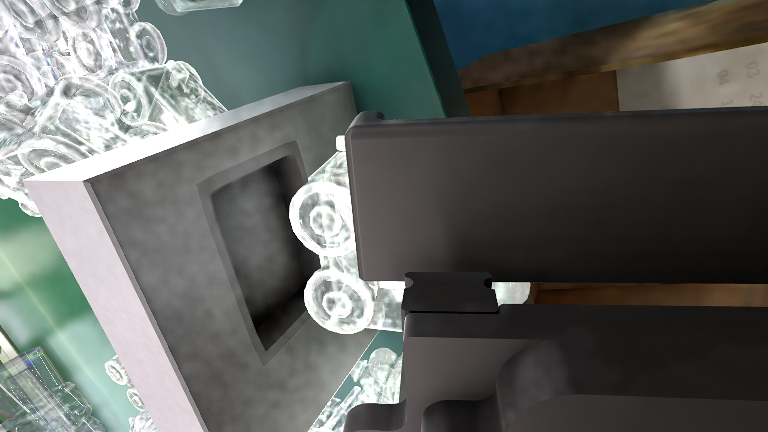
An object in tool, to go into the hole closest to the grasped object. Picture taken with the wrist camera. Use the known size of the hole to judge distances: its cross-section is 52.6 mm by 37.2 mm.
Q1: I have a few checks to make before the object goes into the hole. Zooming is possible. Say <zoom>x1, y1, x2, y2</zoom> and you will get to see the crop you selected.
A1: <zoom>70, 20, 470, 420</zoom>
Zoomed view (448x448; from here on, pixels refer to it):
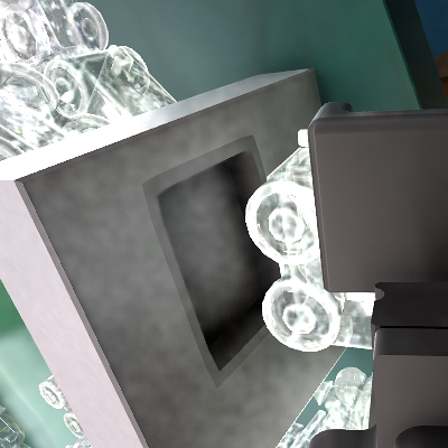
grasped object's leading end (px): (275, 242)
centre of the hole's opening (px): (234, 255)
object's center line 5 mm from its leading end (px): (292, 242)
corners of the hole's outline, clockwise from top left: (152, 195), (251, 144), (291, 297), (217, 374)
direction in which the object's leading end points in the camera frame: [-0.98, -0.02, 0.21]
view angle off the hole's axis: 49°
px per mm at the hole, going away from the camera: 2.4
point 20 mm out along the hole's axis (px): (294, 262)
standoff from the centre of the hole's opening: 9 mm
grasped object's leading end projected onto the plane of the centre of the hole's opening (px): (250, 240)
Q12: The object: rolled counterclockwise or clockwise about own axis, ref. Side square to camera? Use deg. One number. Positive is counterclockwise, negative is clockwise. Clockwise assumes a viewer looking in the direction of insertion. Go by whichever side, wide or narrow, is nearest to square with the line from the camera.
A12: 29
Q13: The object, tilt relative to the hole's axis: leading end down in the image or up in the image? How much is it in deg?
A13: 3° down
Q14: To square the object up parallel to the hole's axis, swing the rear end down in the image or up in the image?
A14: down
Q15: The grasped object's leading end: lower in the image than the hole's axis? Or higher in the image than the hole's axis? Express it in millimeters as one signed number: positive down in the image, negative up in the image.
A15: -5
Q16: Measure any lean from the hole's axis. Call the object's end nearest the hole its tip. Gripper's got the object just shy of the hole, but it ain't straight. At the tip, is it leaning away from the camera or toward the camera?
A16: Toward
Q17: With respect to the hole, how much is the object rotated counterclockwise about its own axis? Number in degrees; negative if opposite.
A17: -1
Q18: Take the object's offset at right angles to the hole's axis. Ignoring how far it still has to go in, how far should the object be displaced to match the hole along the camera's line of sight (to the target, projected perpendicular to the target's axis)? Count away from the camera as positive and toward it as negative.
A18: -6 mm
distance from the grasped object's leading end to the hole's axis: 8 mm
